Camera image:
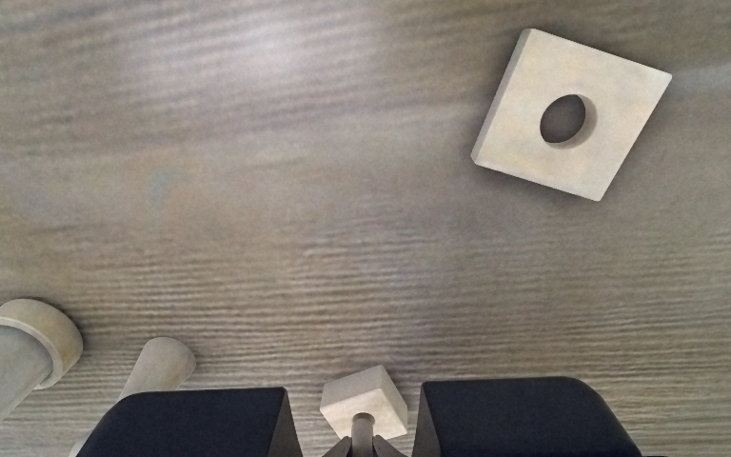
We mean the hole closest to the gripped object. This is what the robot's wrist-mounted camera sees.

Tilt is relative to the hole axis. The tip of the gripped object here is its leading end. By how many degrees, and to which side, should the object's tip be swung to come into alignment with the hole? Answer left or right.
2 degrees, right

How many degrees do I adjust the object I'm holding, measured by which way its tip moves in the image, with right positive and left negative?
2°

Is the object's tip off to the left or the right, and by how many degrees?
The left, 2°

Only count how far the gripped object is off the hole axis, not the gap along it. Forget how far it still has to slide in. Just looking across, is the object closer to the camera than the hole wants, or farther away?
closer

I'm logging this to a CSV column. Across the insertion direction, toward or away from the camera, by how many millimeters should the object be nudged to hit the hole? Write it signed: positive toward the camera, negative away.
-9.3

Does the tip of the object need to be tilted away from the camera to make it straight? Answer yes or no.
no

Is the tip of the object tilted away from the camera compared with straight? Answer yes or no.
yes

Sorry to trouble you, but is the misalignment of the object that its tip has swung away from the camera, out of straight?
Yes
